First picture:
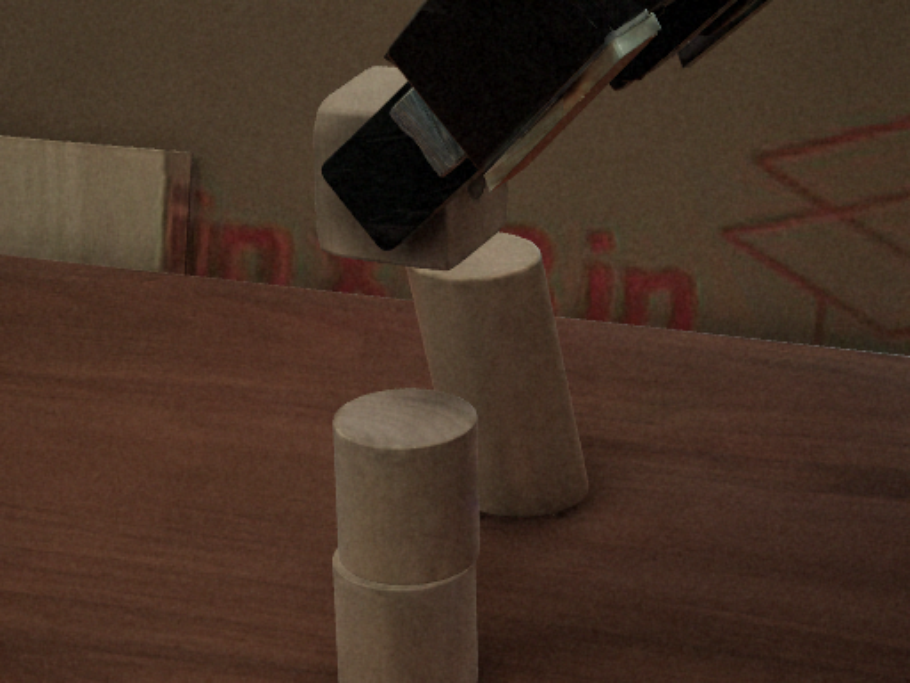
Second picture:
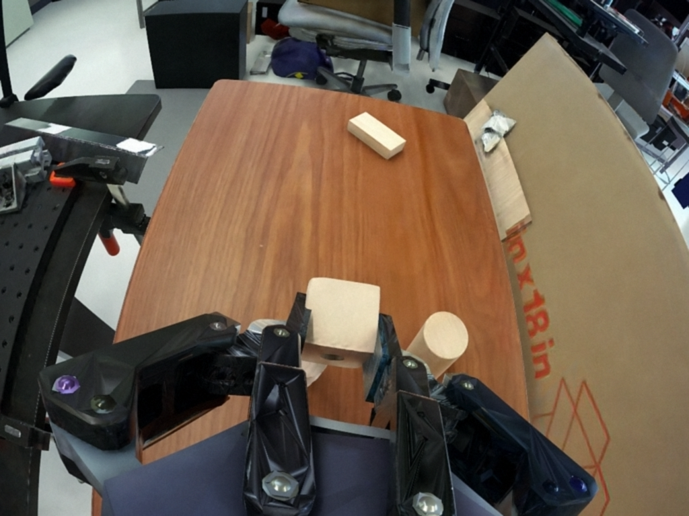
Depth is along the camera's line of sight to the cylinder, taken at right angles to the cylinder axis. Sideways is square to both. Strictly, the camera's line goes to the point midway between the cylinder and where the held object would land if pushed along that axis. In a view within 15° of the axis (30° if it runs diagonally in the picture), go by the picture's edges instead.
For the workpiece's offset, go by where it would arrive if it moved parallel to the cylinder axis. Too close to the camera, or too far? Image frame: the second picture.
Too far.
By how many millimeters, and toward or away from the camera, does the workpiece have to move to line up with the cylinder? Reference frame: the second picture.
4 mm toward the camera.
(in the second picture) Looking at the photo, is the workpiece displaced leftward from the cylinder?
No
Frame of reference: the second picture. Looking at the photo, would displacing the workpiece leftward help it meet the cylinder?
Yes
